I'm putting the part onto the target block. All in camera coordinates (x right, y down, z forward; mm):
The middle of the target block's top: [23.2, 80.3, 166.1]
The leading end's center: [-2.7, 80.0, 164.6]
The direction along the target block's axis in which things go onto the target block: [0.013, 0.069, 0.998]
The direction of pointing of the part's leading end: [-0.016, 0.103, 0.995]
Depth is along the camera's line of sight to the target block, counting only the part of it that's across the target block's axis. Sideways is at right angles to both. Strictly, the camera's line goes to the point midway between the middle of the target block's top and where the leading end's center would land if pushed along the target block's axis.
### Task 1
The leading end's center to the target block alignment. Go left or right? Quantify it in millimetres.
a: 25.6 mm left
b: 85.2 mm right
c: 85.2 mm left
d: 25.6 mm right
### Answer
d

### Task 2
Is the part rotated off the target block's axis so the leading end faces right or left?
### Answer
left

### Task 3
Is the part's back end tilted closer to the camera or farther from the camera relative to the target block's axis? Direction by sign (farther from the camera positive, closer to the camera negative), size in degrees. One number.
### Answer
-1.8

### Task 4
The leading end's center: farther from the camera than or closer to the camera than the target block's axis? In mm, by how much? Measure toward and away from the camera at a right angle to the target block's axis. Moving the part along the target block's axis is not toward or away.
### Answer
closer, 3.1 mm
